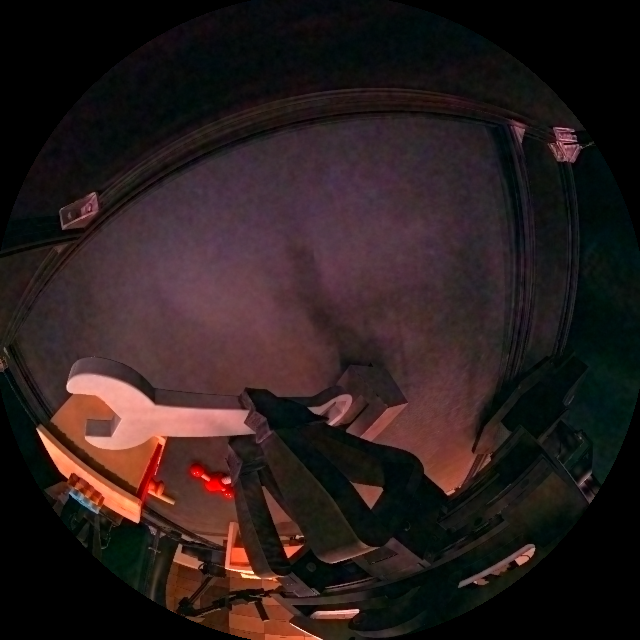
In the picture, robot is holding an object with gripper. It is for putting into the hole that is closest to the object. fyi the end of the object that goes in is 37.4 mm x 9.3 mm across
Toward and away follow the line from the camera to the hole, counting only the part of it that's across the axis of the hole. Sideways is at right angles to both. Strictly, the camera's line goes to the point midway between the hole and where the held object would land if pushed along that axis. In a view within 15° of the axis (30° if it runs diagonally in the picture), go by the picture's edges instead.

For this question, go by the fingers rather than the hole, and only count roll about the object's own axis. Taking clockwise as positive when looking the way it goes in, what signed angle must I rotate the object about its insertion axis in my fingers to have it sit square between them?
2.6°

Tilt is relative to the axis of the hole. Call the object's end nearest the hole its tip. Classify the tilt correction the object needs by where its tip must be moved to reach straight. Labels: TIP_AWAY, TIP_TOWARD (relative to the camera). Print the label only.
TIP_TOWARD

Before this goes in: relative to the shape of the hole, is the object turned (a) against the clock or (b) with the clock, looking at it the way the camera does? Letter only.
a

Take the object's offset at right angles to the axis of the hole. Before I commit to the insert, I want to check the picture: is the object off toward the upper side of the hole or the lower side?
It's off toward the upper side in the picture.

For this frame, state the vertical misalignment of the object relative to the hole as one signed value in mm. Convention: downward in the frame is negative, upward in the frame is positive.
+7.6 mm
